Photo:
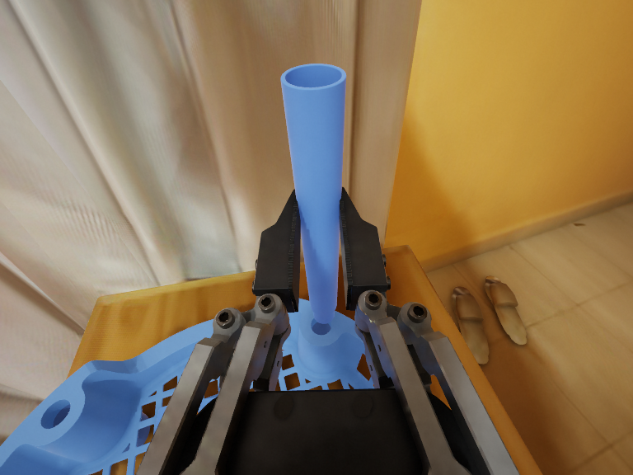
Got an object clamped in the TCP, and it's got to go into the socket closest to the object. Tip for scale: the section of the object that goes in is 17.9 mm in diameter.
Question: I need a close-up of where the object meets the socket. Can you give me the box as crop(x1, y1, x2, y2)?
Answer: crop(270, 240, 380, 350)
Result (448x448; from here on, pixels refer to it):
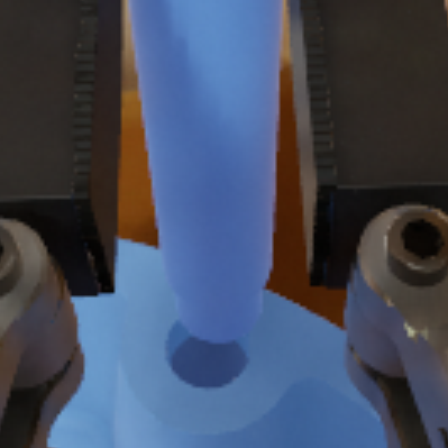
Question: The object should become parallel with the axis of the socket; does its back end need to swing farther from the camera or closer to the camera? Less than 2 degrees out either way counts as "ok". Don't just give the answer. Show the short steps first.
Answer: If it were straight, the object would be seen about 28° from end-on
It's seen about 24° from end-on
Its back end leans 28 - 24 = 4° closer to the camera, so its bottom points farther from the camera
Answer: farther
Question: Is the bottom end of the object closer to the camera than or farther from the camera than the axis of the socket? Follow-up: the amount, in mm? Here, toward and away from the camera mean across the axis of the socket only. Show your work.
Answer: Bottom at (219, 302), socket at (208, 346)
Gap along the axis ≈ 21.3 mm
Pushed straight in, it lands at (220, 349)
Its miss has a component of 2.6 px closer to the camera
Scale that way ≈ 4.28 px/mm
Offset = 2.6 / 4.28 = 0.6 mm
Answer: 0.6 mm closer
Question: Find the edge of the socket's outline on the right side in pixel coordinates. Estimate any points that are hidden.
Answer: (250, 345)
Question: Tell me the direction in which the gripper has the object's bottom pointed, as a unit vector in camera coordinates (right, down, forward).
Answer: [0.04, 0.64, 0.77]
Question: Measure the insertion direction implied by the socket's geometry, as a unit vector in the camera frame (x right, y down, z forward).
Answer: [0.04, 0.69, 0.73]
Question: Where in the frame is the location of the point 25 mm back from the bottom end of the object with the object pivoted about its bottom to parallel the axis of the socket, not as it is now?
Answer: (216, 239)
